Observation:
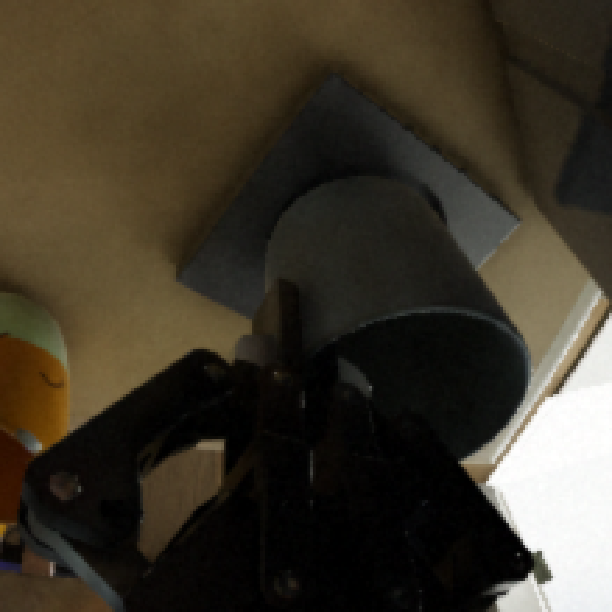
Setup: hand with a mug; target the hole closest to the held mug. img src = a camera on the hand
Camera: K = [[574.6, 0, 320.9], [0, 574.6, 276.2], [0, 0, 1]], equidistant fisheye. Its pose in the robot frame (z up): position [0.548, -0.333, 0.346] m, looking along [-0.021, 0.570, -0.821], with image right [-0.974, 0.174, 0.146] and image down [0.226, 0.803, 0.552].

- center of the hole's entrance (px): [360, 249]
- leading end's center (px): [355, 255]
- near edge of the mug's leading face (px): [326, 181]
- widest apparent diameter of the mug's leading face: 177 px
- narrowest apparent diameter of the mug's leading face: 143 px
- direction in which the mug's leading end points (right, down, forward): [-0.14, -0.59, 0.79]
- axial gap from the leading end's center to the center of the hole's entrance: 0.0115 m
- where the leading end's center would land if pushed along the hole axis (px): [350, 241]
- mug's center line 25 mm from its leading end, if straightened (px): [367, 287]
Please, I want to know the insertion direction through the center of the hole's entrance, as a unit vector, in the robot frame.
[0.00, 0.00, -1.00]
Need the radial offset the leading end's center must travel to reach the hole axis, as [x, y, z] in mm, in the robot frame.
[-3.7, 5.3, 0.0]
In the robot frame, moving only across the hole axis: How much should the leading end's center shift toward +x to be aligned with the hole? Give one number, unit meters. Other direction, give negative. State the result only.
-0.0037
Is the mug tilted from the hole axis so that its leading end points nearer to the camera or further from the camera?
nearer
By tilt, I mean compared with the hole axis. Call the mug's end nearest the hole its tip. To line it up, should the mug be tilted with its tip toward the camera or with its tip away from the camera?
Tilt it 3° with its tip away from the camera.
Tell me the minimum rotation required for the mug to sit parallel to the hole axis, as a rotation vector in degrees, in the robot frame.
[3, -1, 0]
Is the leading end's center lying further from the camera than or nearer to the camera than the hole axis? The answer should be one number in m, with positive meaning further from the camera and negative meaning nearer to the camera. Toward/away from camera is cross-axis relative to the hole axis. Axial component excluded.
-0.0058
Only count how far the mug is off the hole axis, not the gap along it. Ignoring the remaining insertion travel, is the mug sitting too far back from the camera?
No.
